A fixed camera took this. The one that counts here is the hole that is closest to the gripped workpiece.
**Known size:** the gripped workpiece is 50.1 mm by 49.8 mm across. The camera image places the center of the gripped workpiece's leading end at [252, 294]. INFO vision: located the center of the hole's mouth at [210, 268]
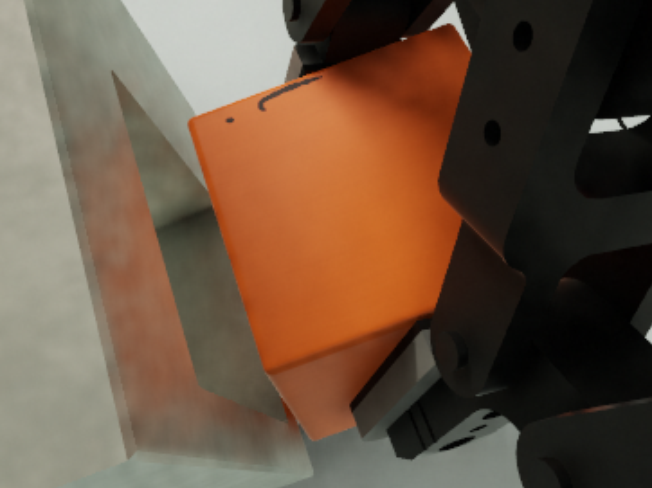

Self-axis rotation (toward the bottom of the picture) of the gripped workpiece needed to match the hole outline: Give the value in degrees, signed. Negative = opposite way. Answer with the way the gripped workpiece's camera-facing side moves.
5.9
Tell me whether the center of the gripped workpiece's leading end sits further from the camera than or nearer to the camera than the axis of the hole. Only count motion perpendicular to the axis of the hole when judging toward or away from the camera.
further
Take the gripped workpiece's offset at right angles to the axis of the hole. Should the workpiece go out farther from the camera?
No
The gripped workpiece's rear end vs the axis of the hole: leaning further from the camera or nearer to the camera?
further
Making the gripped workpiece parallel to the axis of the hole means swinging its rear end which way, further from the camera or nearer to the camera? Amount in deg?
nearer, 4.9°
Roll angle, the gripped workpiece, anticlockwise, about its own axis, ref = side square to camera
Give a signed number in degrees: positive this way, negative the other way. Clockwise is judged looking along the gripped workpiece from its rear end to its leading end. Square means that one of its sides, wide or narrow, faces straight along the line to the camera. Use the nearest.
-26.3
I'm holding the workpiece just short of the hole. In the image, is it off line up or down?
down
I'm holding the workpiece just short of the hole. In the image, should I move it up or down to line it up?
up
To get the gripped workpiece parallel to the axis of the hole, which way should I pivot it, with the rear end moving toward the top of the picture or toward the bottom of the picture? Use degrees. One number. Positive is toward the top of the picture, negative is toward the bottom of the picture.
1.8
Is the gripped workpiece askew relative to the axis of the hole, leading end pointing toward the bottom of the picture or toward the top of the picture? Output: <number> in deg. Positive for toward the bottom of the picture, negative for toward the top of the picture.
-1.8
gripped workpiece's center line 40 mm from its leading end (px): [449, 222]
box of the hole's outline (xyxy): [109, 66, 289, 424]
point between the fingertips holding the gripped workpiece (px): [356, 278]
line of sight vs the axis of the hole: 78.4°
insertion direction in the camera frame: [-0.92, 0.37, 0.10]
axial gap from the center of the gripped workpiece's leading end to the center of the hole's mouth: 3 mm
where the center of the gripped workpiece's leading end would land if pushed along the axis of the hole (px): [239, 299]
